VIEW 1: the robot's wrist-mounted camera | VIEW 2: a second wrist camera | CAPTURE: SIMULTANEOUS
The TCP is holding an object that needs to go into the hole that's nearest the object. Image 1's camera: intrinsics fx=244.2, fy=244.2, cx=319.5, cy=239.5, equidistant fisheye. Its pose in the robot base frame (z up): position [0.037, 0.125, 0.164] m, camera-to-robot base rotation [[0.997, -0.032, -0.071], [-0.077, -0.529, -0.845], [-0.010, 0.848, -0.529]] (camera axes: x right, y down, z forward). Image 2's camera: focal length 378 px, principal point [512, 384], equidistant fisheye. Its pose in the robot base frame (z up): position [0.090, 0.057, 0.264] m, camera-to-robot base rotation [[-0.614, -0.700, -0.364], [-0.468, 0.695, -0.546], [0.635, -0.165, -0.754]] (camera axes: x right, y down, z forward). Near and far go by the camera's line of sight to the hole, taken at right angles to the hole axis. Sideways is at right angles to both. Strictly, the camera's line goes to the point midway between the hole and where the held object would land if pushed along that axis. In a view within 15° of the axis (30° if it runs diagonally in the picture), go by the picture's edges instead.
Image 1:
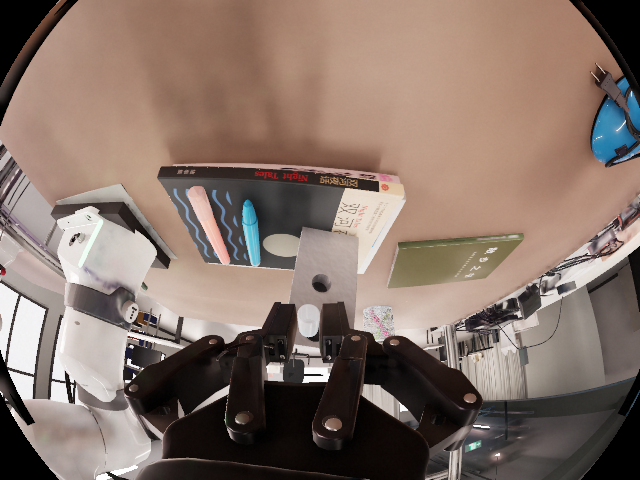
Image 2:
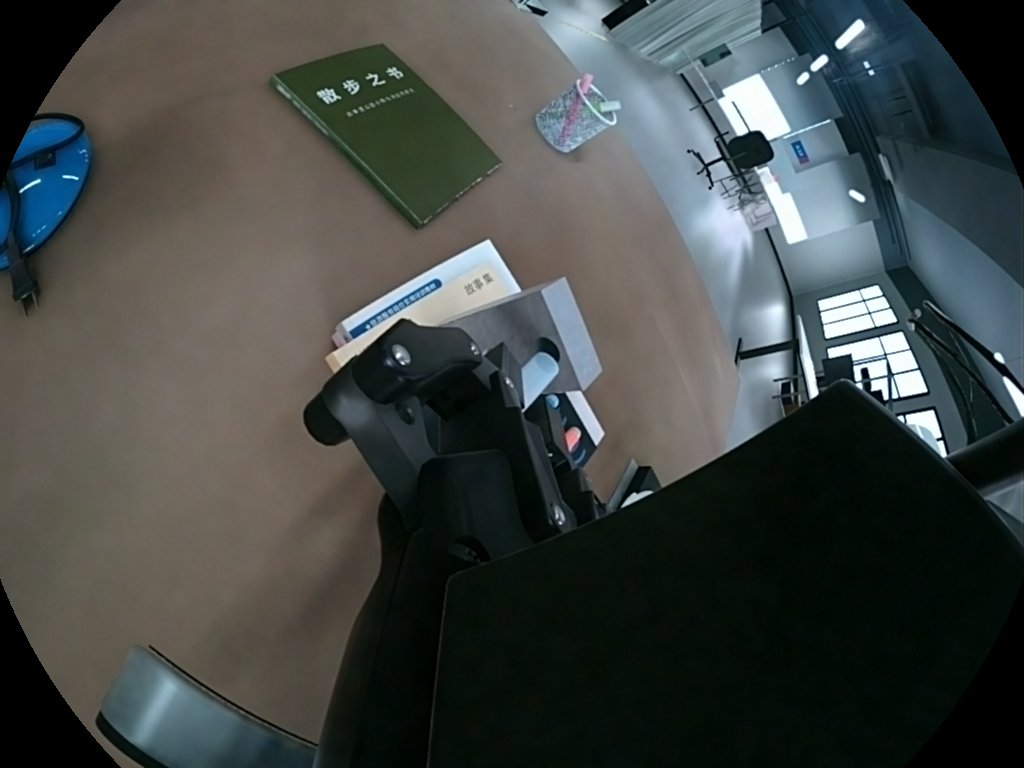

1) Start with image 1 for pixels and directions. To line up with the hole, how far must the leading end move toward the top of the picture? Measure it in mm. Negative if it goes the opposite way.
-2

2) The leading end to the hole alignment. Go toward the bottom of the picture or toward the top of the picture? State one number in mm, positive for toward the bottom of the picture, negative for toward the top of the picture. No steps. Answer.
2

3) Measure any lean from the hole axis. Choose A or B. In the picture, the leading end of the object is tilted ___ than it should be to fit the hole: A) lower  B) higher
A

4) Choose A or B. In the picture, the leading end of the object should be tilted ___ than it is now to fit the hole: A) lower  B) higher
B

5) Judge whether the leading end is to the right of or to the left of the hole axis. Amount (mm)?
Left, 6 mm

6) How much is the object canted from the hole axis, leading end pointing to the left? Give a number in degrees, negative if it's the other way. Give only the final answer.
-7

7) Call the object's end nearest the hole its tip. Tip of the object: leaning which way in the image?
Right
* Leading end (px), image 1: [308, 328]
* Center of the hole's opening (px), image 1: [315, 331]
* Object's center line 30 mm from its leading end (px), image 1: [308, 315]
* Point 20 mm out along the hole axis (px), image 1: [319, 326]
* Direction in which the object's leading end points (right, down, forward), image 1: [-0.04, 0.62, 0.78]
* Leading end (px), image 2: [546, 364]
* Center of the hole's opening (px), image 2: [546, 351]
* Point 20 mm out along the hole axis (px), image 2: [524, 369]
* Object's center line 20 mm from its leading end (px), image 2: [524, 387]
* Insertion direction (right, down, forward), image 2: [0.61, -0.50, 0.62]
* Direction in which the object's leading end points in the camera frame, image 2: [0.61, -0.62, 0.50]
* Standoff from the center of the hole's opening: 2 mm
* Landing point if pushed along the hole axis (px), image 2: [548, 362]
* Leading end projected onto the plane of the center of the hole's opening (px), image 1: [308, 328]

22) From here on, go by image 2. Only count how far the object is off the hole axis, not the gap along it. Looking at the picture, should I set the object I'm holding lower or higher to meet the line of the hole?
higher

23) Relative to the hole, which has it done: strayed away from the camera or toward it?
away
